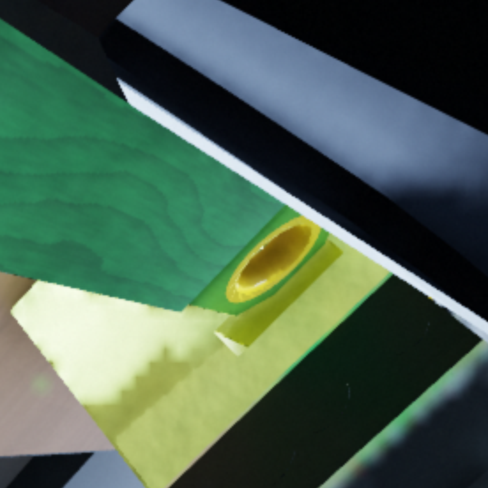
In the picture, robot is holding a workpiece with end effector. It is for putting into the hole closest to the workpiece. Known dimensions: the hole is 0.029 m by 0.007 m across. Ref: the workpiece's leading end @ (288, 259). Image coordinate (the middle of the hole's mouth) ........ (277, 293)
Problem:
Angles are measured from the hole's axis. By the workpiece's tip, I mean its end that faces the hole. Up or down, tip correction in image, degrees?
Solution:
Down 4.2°
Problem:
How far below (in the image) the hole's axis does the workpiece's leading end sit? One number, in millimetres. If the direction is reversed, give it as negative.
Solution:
-5
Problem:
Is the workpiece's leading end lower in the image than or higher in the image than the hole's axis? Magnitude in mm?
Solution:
Higher, 5 mm
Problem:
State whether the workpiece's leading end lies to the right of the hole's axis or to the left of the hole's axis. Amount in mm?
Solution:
Right, 4 mm
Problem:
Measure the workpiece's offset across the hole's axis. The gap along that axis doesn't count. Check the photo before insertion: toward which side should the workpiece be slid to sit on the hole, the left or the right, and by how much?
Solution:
The left, 4 mm
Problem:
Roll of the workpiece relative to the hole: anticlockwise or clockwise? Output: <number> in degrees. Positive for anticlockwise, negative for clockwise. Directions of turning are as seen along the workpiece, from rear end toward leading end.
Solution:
-1.6
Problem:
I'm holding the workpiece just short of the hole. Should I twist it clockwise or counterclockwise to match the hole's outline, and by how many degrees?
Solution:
Counterclockwise, 1.6 degrees.
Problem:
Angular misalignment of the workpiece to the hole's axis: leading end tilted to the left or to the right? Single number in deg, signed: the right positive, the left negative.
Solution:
2.8
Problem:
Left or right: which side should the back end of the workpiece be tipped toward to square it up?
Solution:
Right
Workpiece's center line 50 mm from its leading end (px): (177, 212)
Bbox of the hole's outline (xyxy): [213, 228, 344, 357]
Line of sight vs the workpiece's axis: 19.8 degrees
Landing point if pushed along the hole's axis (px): (293, 263)
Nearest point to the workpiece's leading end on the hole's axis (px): (271, 289)
